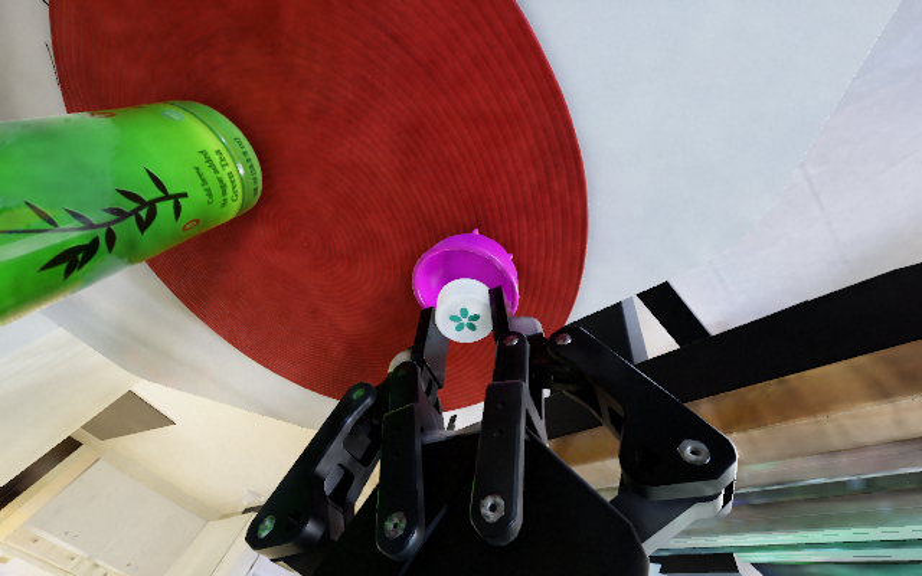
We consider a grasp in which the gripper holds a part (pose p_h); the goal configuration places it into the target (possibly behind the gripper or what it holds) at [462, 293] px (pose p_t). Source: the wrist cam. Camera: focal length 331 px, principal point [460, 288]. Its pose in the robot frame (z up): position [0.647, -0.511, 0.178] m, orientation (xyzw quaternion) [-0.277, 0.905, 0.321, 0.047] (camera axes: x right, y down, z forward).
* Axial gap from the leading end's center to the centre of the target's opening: 5.7 mm

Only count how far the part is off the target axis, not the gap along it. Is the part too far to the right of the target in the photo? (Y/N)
Y

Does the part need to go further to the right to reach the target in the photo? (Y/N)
N

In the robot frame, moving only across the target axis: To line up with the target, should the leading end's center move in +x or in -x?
+x

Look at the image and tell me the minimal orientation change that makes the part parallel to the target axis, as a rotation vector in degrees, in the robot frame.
[-9, 10, 0]

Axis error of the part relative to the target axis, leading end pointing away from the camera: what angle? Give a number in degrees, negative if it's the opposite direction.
7.0
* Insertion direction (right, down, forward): [0.26, -0.55, 0.79]
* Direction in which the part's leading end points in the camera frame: [0.03, -0.53, 0.84]

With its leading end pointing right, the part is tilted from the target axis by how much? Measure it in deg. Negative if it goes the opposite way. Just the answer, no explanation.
-11.8

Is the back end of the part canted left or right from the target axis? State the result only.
Right

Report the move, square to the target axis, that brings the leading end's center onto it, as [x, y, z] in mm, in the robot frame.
[3.0, 0.8, 0.0]
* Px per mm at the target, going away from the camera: 1.4
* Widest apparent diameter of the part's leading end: 56 px
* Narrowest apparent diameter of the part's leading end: 46 px

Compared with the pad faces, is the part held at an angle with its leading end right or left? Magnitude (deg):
0.0°
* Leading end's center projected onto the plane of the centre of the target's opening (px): [468, 295]
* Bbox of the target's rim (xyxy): [416, 250, 512, 331]
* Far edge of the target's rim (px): [448, 326]
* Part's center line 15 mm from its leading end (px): [465, 319]
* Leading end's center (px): [465, 301]
